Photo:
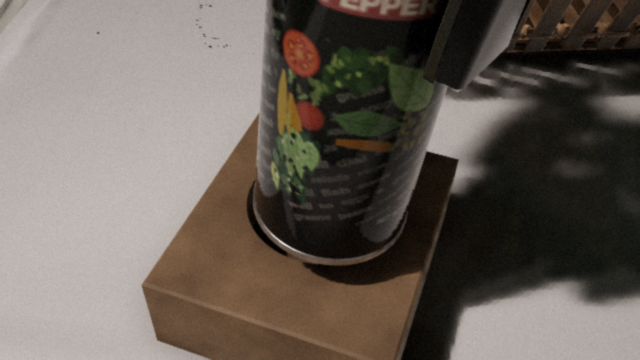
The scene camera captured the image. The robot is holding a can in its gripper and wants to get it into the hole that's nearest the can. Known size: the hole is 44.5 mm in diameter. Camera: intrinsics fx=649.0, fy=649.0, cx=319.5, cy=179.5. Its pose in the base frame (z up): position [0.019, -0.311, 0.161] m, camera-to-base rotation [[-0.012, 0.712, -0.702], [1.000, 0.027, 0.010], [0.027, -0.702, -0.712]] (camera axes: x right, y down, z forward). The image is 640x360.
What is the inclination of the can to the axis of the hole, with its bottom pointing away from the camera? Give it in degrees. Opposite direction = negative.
1.2
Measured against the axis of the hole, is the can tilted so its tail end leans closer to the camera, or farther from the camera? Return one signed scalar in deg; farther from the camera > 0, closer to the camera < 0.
-1.2
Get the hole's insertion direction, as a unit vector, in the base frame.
[0.00, 0.00, -1.00]
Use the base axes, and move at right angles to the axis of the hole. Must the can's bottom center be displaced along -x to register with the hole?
yes
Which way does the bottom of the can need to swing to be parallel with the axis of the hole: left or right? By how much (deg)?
right, 4.9°
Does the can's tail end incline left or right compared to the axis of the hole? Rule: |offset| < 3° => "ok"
right
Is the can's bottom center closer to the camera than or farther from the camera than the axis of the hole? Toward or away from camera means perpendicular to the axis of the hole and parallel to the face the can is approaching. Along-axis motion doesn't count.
closer
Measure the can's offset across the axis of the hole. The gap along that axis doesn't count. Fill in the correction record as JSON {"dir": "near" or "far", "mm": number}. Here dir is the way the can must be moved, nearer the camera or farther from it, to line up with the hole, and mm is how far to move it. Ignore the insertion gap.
{"dir": "far", "mm": 11.0}
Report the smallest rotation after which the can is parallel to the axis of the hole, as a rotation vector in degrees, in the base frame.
[5, -1, 0]
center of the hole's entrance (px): [324, 202]
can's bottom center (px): [329, 203]
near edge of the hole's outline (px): [321, 264]
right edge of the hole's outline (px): [402, 206]
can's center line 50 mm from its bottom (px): [359, 44]
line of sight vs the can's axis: 41.7°
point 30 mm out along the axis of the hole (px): [328, 122]
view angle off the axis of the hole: 42.6°
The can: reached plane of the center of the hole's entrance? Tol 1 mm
no
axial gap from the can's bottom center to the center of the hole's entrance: 11.7 mm
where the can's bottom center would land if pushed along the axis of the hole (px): [328, 232]
